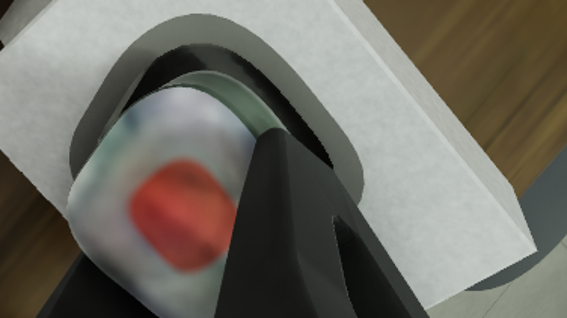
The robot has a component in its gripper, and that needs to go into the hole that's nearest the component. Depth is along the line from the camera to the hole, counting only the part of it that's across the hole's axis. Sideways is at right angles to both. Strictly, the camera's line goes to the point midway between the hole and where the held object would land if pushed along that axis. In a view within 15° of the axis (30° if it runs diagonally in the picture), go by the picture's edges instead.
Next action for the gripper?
Tilt the component's rear end 7 degrees right and 5 degrees to the far side, pivoting on its leading end. Move the component 2 mm left. Then push it straight in.
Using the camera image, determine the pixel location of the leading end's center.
(212, 185)
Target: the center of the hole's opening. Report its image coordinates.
(209, 163)
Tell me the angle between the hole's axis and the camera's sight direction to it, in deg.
29 degrees
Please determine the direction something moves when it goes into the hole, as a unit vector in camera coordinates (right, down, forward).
[0.20, -0.35, 0.92]
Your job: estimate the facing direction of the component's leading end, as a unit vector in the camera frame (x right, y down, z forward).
[0.27, -0.21, 0.94]
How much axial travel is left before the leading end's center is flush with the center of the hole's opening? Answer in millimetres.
6 mm
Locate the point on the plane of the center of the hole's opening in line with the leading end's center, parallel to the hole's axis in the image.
(219, 169)
